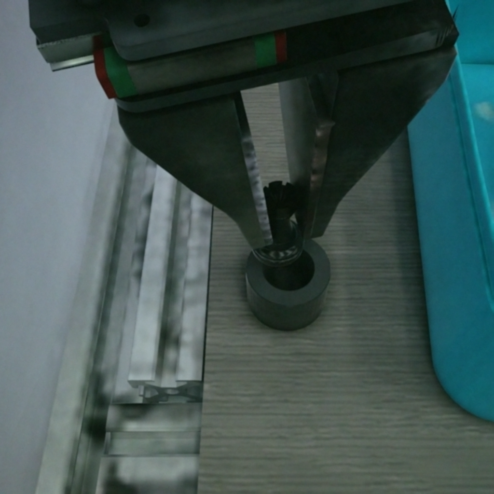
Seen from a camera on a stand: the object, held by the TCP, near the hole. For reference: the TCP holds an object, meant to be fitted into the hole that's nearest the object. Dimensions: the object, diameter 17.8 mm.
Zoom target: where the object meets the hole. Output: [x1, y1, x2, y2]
[180, 170, 350, 340]
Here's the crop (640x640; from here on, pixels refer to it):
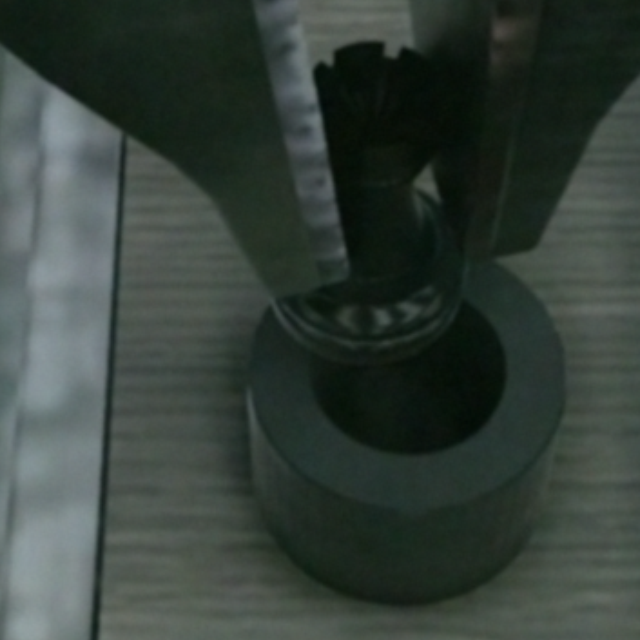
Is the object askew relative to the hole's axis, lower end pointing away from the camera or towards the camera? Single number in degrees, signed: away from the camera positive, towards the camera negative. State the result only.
-2
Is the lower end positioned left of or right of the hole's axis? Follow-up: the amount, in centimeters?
Left, 0.44 cm
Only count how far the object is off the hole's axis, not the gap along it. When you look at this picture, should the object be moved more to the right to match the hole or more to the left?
right
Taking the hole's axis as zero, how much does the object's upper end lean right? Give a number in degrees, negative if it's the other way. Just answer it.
0
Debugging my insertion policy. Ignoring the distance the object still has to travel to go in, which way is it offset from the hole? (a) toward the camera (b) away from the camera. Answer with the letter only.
a
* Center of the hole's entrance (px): [407, 366]
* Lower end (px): [364, 286]
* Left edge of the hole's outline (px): [308, 360]
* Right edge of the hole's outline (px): [506, 372]
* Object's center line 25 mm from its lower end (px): [374, 110]
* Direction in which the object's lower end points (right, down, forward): [0.02, 0.56, 0.83]
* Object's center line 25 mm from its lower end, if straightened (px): [371, 119]
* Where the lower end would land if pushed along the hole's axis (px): [361, 377]
